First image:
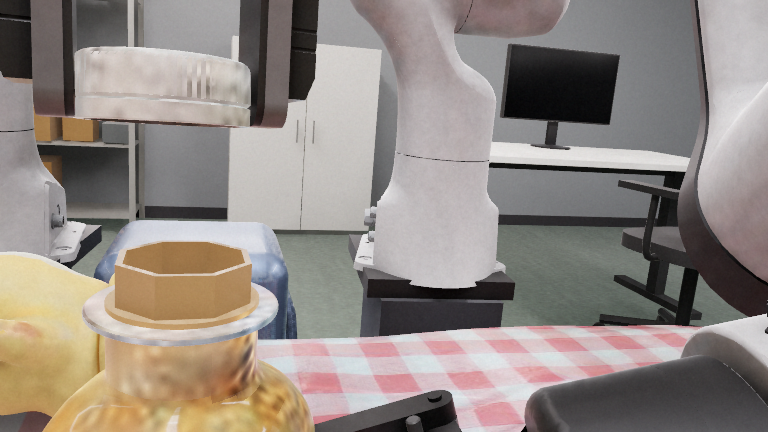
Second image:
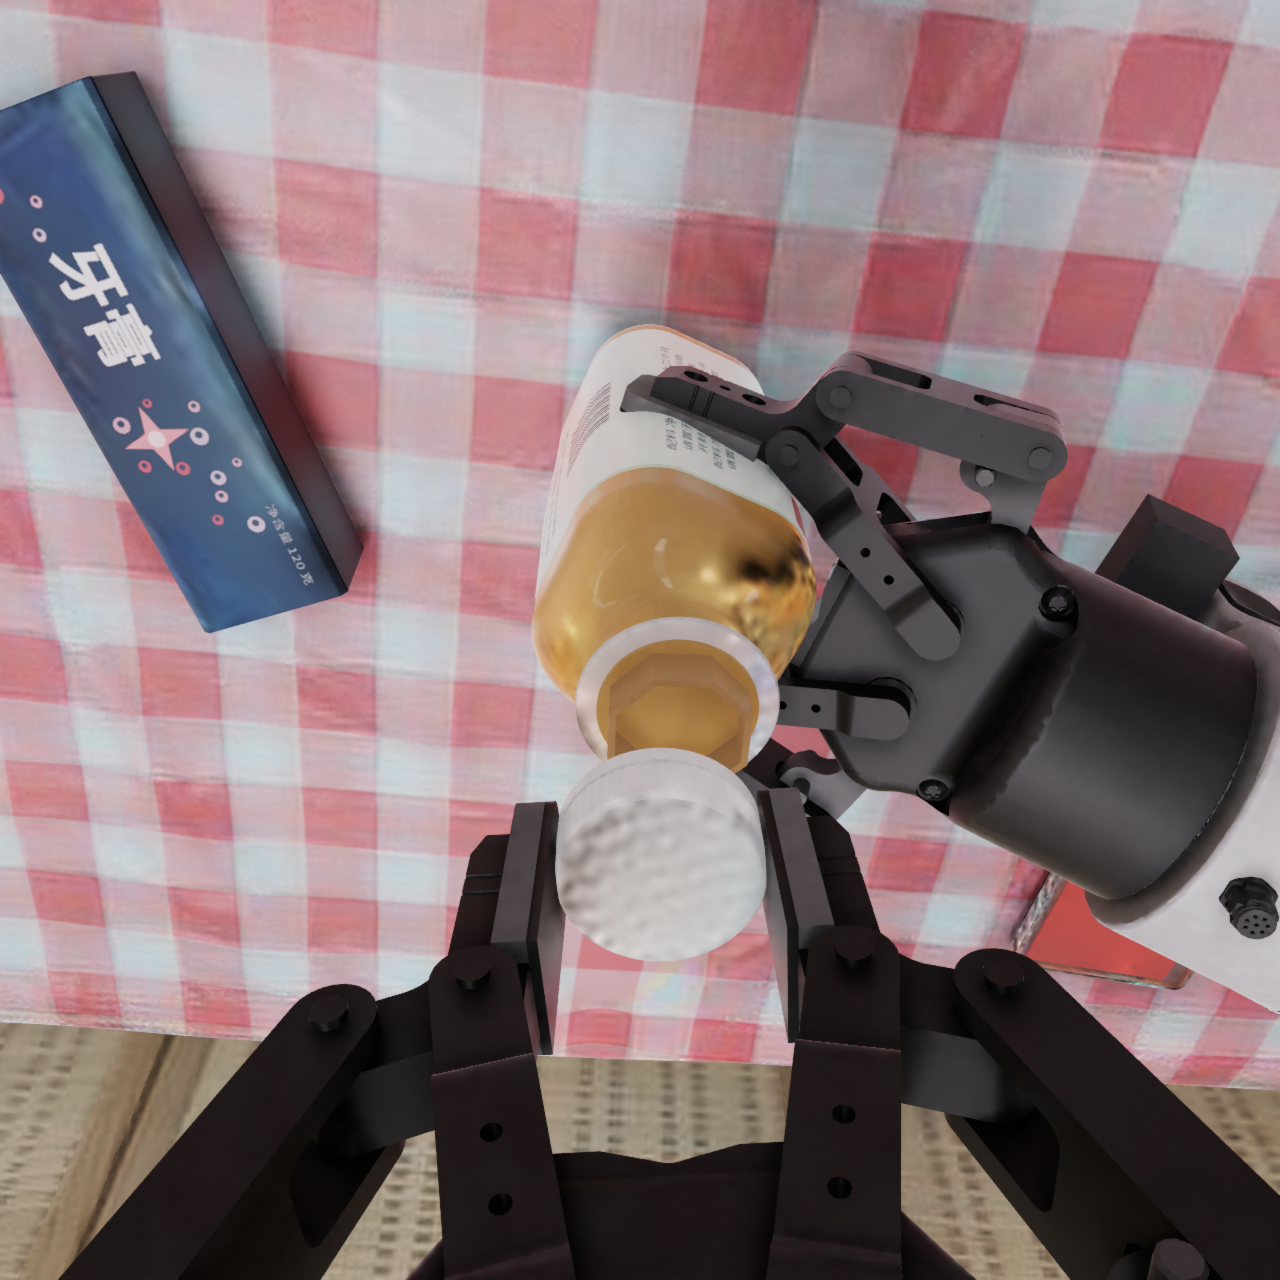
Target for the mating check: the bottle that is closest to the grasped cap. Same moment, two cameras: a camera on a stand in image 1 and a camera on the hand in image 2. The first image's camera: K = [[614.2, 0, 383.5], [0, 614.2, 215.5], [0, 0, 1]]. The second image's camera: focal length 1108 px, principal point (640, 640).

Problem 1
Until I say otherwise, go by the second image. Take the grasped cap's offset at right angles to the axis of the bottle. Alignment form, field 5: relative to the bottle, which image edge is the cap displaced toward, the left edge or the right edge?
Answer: Left edge

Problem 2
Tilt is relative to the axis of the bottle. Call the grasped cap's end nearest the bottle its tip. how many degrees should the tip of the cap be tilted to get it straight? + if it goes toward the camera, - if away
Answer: +6°

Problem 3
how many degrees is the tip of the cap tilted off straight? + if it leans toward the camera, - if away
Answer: -6°

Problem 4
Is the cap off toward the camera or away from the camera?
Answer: toward the camera

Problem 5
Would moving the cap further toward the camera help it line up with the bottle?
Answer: No

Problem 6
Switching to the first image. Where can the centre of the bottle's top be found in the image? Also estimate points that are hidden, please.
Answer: (185, 256)

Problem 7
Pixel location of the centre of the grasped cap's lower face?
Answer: (165, 123)

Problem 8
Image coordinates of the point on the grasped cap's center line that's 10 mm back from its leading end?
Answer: (165, 75)

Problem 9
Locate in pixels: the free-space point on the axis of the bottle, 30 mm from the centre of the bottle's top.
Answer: (186, 121)

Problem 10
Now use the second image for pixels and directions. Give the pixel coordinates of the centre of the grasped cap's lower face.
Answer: (659, 833)

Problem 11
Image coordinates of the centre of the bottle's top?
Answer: (679, 740)

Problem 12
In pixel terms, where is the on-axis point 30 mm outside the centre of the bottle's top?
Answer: (684, 843)

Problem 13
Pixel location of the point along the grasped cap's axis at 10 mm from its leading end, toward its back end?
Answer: (660, 869)

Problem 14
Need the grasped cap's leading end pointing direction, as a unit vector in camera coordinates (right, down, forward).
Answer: [-0.01, -0.44, 0.90]

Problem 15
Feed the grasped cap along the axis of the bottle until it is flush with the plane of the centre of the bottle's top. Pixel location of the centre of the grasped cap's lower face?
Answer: (657, 733)

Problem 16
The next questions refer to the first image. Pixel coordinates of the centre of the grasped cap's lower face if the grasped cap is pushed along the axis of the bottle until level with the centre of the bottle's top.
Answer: (164, 254)
